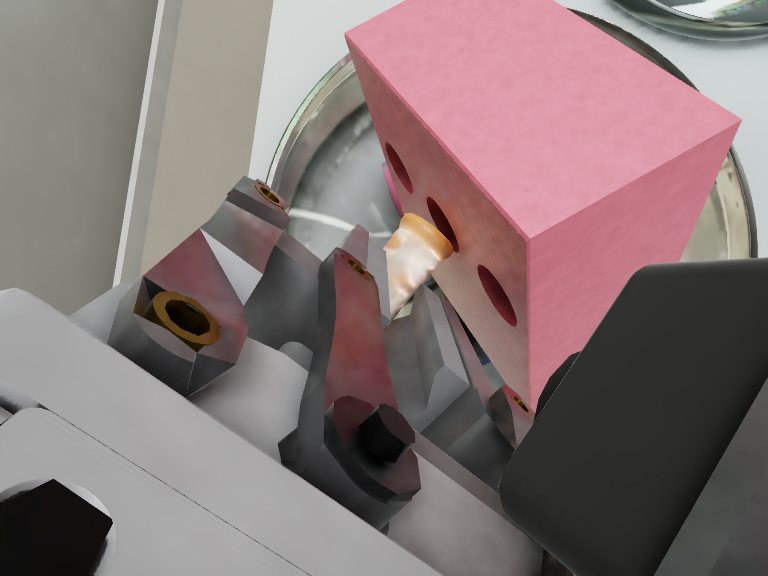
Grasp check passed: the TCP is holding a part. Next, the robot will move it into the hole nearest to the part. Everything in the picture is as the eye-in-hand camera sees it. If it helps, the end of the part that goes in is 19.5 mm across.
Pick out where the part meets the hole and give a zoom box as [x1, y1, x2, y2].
[340, 150, 510, 320]
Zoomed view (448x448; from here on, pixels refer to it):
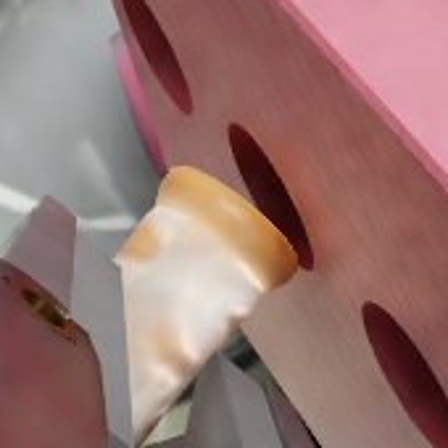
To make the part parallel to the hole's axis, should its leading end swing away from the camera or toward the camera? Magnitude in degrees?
toward, 4°
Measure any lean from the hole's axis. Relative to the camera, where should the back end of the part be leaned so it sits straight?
Away from the camera
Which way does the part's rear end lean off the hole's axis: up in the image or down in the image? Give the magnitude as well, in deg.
down, 21°
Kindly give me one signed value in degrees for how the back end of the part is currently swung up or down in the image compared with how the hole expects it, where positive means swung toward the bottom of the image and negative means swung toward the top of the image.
+21°
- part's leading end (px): x=237, y=216
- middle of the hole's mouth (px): x=270, y=197
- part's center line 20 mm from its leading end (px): x=133, y=344
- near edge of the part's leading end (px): x=254, y=205
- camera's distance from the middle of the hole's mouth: 16.2 cm
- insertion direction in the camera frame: [0.87, -0.49, 0.04]
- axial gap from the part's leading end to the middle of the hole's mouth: 4.6 mm
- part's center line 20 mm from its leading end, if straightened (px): x=92, y=296
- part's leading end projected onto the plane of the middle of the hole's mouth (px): x=270, y=198
